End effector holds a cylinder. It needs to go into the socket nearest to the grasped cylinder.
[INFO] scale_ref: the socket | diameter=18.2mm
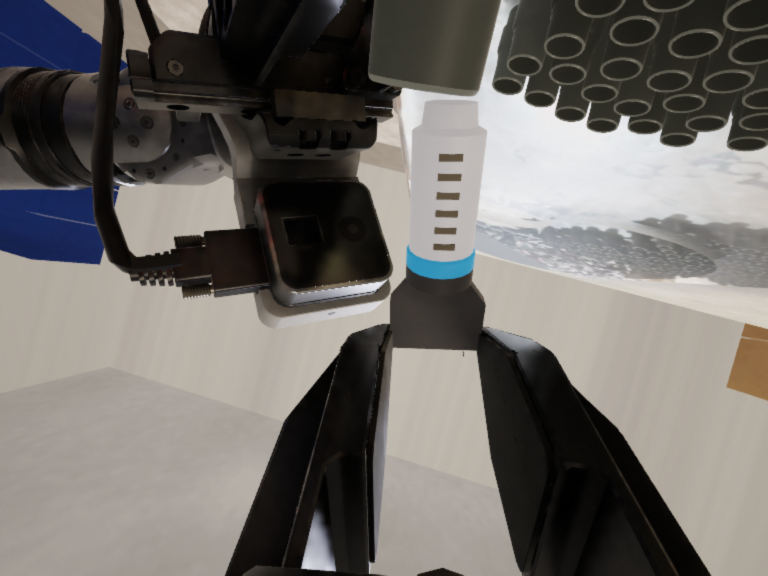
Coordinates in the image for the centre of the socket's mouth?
(422, 86)
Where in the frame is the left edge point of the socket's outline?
(374, 79)
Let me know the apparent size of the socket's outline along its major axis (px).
98 px
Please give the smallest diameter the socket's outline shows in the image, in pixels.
6 px
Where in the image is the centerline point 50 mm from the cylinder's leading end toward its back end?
(435, 319)
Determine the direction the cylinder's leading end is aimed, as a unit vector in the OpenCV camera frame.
[-0.01, -0.86, -0.51]
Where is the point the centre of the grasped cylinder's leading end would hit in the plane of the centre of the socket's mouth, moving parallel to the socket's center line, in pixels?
(453, 91)
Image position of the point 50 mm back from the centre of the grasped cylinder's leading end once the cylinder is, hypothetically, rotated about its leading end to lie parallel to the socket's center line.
(409, 317)
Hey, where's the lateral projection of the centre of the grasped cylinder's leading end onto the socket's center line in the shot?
(420, 97)
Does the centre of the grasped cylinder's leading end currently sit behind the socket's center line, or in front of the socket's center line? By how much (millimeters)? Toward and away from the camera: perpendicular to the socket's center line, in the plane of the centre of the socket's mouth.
Can't tell exactly from this view: probably between 9 mm in front and 2 mm behind. I'd look again from closer, or from another side.
